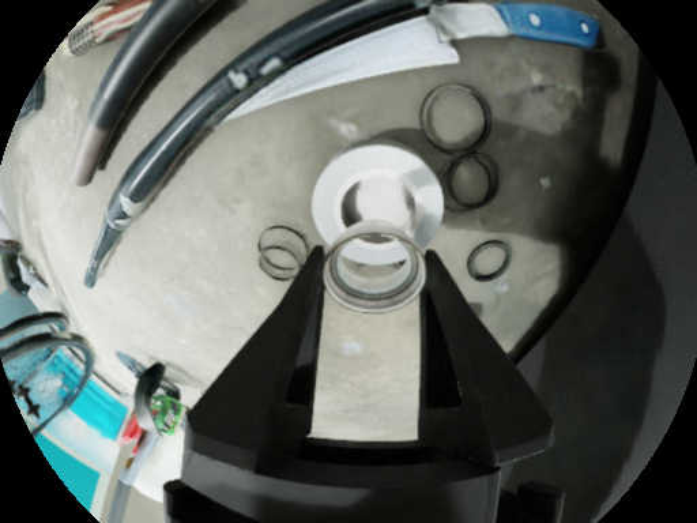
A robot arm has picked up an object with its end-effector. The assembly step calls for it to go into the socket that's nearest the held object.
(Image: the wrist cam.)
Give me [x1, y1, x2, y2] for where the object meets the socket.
[270, 100, 470, 300]
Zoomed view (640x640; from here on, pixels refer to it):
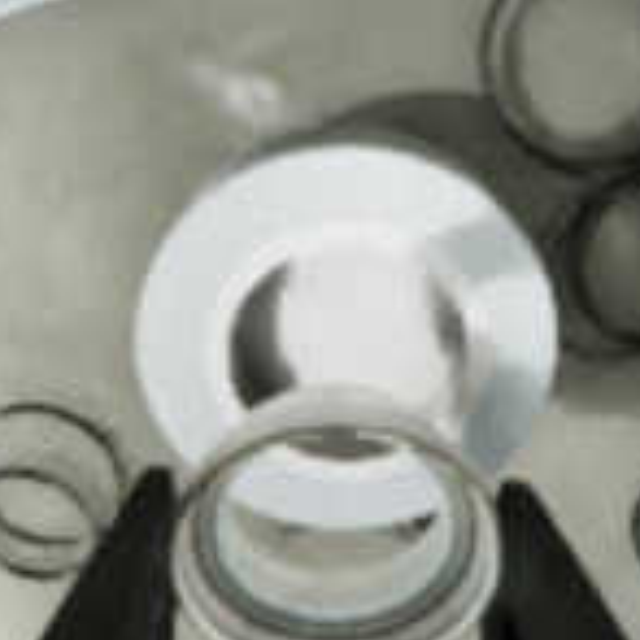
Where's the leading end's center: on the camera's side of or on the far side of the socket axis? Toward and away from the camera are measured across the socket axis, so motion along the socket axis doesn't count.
far side
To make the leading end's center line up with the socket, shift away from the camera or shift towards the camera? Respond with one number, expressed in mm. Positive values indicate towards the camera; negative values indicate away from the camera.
5
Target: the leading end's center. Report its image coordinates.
(333, 490)
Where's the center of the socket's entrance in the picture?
(348, 359)
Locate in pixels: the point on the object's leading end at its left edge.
(212, 495)
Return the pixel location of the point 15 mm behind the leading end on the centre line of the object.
(335, 561)
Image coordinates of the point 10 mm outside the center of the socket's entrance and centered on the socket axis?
(349, 387)
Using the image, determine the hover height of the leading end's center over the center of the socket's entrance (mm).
31 mm
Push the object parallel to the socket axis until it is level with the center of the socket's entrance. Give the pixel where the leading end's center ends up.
(331, 385)
